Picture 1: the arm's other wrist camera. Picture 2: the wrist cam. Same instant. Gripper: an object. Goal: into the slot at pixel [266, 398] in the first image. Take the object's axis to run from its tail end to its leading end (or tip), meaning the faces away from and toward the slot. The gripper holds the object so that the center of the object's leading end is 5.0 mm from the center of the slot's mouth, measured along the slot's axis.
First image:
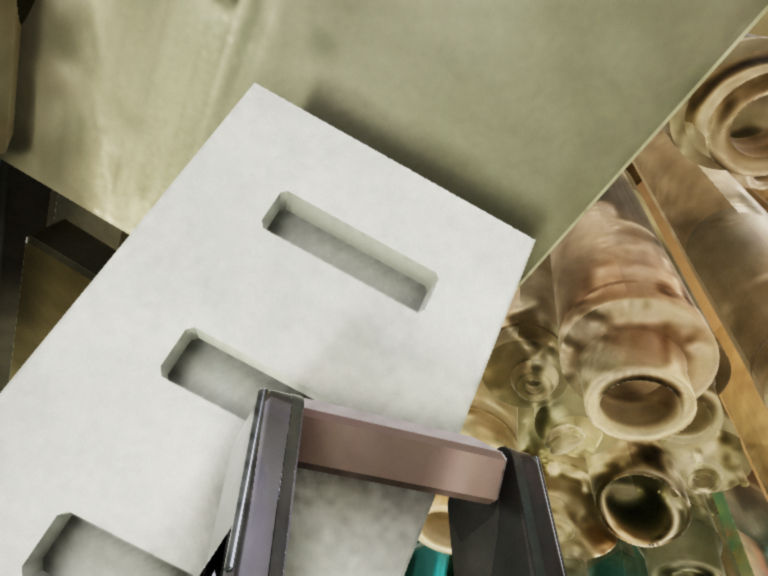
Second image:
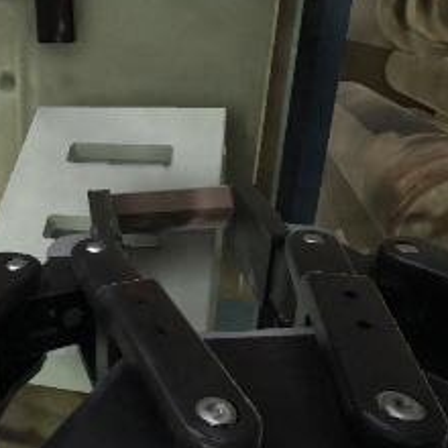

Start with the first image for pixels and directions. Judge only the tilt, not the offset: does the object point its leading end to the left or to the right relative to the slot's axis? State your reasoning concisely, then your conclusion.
Leading end at (380, 439)
10 mm back along its center line: (398, 454)
If it were straight, that would be at (394, 435)
The difference has a component of 4.8 px to the right
At about 5.8 px/mm, that's 4.8 / 5.8 = 0.8 mm
Its tail end leans asin(0.8 / 10) = 5° that way, so its leading end points to the left
So: Left
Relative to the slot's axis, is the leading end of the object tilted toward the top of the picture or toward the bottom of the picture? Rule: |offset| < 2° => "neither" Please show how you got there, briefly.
Leading end at (380, 439)
10 mm back along its center line: (398, 454)
If it were straight, that would be at (394, 435)
The difference has a component of 18.5 px toward the bottom of the picture
At about 6.26 px/mm, that's 18.5 / 6.26 = 3.0 mm
Its tail end leans asin(3.0 / 10) = 17° that way, so its leading end points toward the top of the picture
So: Up
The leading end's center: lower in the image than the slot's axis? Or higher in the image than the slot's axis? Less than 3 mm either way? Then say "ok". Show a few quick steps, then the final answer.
Leading end at (380, 439), slot at (266, 398)
Gap along the axis ≈ 5.0 mm
Pushed straight in, it lands at (374, 441)
Its miss has a component of 40.7 px toward the bottom of the picture
Scale that way ≈ 5.34 px/mm
Offset = 40.7 / 5.34 = 7.6 mm
So: Lower
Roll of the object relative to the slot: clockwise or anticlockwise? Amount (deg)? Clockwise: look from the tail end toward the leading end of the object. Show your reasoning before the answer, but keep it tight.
Across its leading end, its midline runs from (374, 463) to (386, 416)
Matched to the slot, that would run from (368, 461) to (392, 418)
So it's rolled about 15° anticlockwise
So: 15° anticlockwise
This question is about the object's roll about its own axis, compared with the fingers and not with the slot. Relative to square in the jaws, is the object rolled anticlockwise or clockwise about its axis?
Anticlockwise
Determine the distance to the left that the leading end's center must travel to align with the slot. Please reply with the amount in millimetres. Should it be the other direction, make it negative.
21.1
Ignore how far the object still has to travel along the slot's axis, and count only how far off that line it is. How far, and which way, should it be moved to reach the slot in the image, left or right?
21.1 mm left
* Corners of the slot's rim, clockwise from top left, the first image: (189, 324), (371, 421), (346, 474), (155, 373)
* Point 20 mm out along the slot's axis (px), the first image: (269, 380)
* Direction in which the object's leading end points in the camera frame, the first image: [-0.30, 0.04, 0.95]
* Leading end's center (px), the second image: (167, 219)
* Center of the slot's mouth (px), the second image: (100, 229)
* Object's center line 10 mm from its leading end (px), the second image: (171, 206)
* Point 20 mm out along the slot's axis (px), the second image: (91, 191)
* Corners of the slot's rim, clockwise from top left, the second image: (48, 213), (162, 221), (158, 247), (40, 238)
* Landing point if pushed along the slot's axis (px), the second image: (167, 229)
